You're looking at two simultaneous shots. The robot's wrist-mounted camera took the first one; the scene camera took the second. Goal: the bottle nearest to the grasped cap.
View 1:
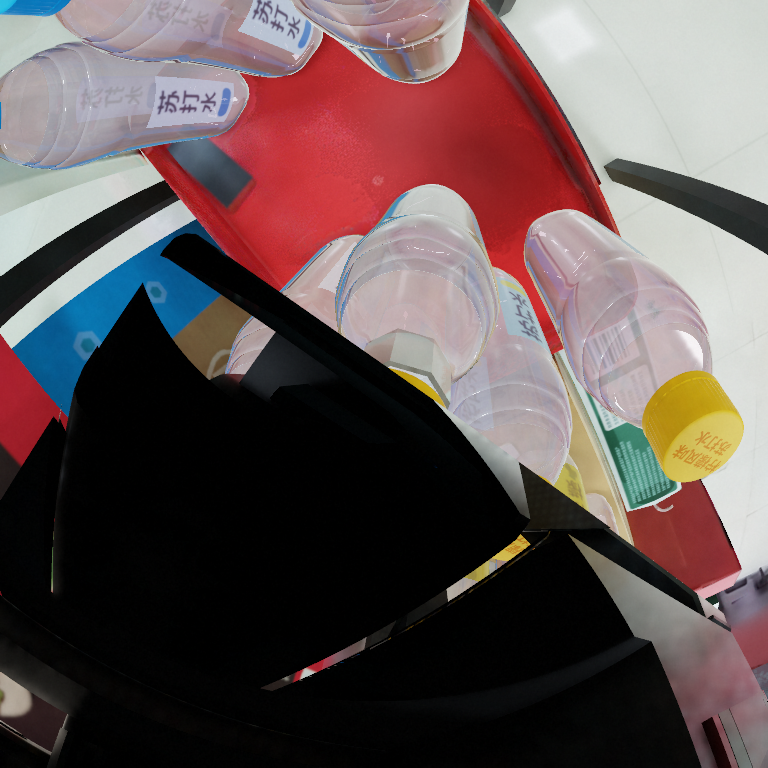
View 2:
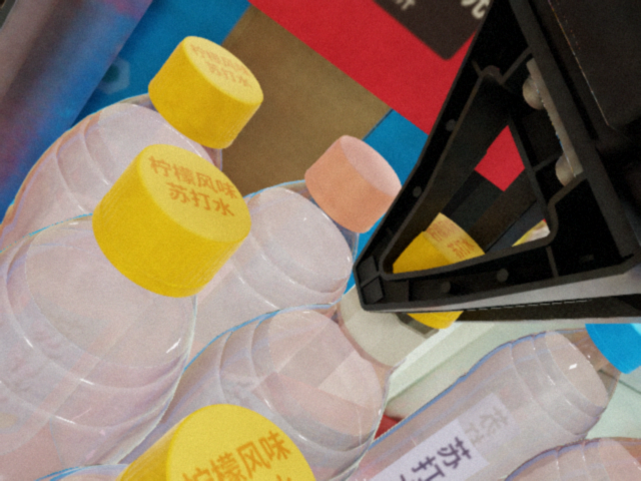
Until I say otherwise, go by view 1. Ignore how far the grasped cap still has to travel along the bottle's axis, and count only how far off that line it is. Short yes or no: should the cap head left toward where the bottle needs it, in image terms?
No
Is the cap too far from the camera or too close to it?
Too far from the camera, by 2.4 mm.
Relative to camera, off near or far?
Far
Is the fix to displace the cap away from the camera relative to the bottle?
No
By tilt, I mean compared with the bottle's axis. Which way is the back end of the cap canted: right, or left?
It's canted left.
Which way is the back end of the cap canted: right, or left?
It's canted left.
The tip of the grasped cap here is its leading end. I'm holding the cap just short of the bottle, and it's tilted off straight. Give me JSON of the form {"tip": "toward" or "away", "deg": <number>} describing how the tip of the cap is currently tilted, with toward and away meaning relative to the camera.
{"tip": "toward", "deg": 5.9}
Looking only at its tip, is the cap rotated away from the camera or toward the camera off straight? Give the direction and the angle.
Toward the camera, 5.9°
